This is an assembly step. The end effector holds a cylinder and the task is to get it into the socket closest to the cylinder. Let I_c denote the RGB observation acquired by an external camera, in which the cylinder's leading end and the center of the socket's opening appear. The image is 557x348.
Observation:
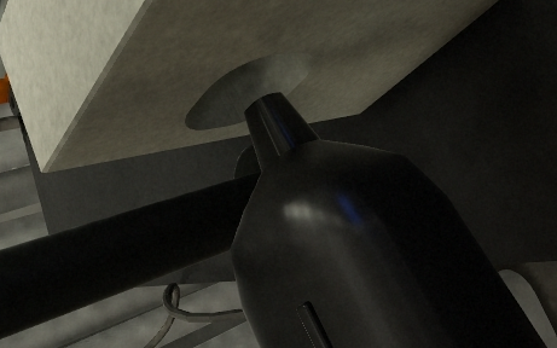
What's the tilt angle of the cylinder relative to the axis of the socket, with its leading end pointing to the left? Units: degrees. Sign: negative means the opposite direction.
+1
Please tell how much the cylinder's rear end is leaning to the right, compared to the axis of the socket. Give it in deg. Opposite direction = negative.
+1
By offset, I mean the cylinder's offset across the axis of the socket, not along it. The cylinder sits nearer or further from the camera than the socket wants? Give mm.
Nearer, 5.4 mm.
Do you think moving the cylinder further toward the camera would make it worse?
Yes
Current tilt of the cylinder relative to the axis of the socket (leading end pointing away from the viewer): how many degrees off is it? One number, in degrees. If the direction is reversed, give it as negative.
-1
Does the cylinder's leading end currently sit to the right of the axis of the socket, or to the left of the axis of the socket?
right
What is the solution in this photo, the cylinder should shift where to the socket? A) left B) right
A
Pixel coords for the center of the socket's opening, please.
(250, 93)
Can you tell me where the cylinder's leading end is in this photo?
(263, 104)
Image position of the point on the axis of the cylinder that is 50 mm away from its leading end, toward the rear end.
(375, 312)
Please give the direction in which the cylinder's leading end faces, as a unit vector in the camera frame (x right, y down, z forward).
[-0.44, -0.84, 0.32]
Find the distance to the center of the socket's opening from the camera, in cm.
13.9 cm
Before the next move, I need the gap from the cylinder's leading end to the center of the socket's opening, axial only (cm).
0.58 cm
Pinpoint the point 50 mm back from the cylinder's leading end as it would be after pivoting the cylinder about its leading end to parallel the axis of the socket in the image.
(371, 314)
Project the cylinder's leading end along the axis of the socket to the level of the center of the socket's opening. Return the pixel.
(252, 83)
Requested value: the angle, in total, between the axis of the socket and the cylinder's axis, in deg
1°
